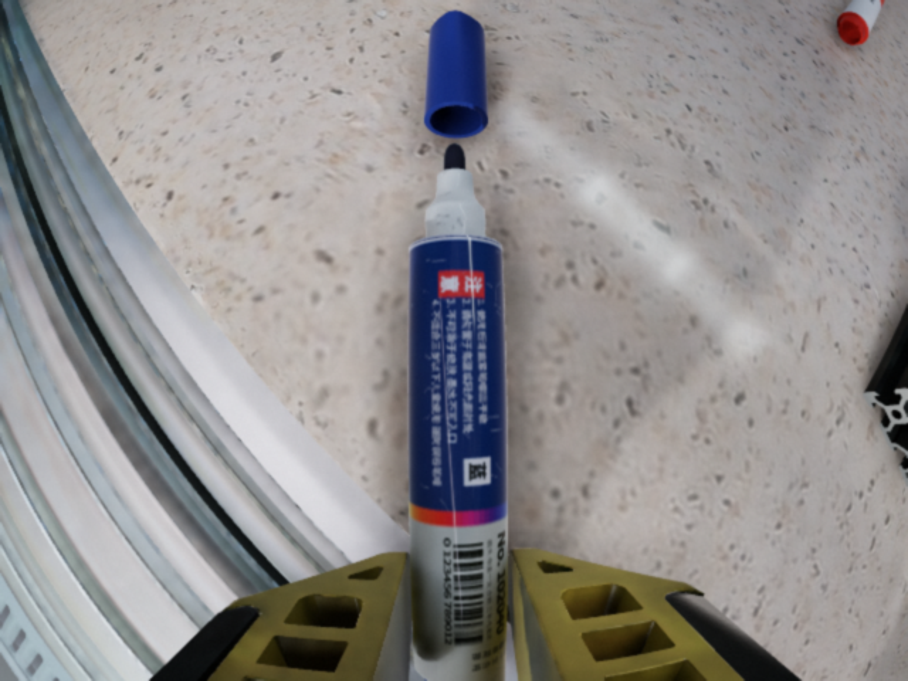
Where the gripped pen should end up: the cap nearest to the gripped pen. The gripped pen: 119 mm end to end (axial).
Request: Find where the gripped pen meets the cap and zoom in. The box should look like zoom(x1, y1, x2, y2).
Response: zoom(300, 0, 650, 350)
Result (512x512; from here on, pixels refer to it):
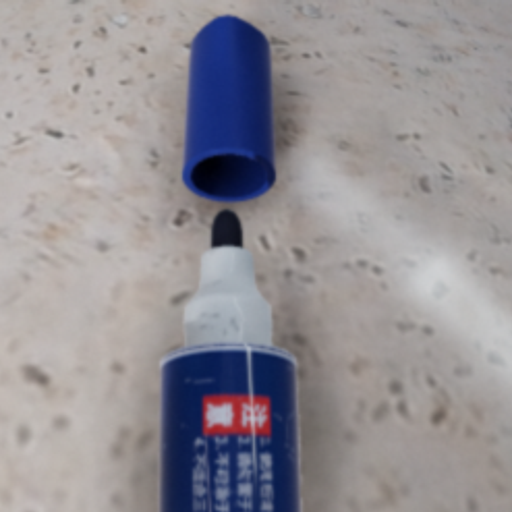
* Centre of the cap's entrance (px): (229, 177)
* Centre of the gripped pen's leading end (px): (226, 210)
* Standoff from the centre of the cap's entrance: 12.3 mm
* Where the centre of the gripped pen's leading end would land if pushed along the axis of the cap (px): (227, 147)
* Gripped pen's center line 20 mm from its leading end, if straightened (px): (225, 333)

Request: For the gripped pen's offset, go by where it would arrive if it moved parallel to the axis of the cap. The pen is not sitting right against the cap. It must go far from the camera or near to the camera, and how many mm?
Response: Far from the camera, by 8.2 mm.

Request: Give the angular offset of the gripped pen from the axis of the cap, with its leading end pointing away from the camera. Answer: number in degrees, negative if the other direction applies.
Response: -4
